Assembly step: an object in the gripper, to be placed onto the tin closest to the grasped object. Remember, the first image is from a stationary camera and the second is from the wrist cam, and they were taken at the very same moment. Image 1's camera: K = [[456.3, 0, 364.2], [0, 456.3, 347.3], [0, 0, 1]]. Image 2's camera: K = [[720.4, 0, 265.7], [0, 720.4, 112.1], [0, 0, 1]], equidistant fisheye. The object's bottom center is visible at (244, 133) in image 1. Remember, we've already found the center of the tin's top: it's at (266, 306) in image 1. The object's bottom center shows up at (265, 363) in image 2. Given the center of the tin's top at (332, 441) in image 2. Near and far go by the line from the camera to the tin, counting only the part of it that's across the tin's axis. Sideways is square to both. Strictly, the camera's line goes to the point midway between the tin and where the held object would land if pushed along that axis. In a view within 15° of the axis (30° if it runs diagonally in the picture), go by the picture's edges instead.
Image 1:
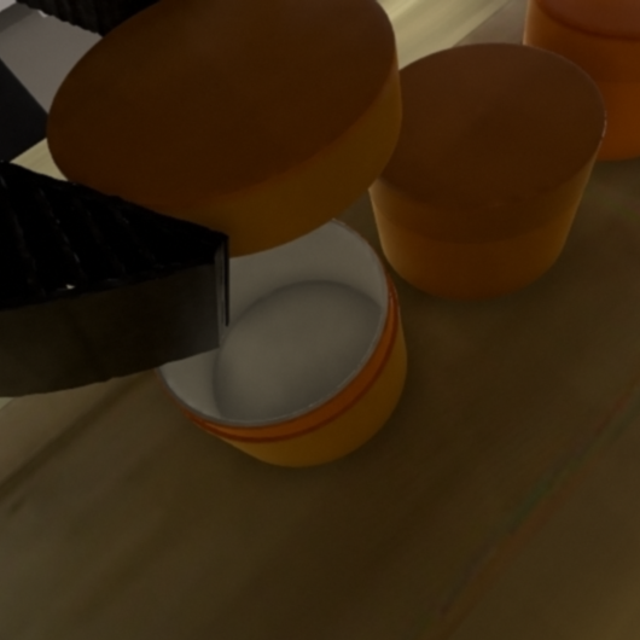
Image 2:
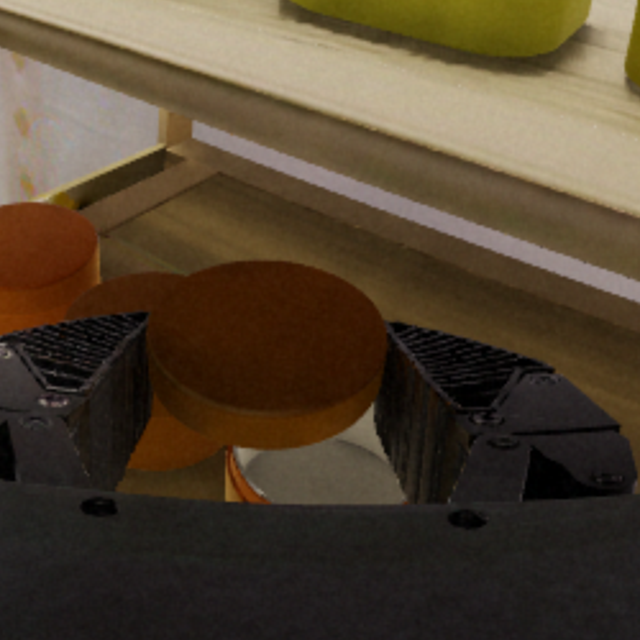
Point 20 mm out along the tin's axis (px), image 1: (222, 241)
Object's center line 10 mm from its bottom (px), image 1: (218, 74)
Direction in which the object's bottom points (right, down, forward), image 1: [0.15, 0.45, 0.88]
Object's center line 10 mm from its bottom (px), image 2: (267, 329)
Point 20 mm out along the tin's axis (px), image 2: (342, 384)
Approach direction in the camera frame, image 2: [-0.06, 0.92, 0.39]
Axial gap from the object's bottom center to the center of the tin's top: 25.6 mm
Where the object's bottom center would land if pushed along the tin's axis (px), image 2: (259, 437)
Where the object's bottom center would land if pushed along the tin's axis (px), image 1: (290, 235)

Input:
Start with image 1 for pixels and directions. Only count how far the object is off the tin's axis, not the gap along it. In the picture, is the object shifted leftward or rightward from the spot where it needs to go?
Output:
It's shifted rightward.

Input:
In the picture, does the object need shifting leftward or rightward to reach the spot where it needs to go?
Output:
It needs shifting leftward.
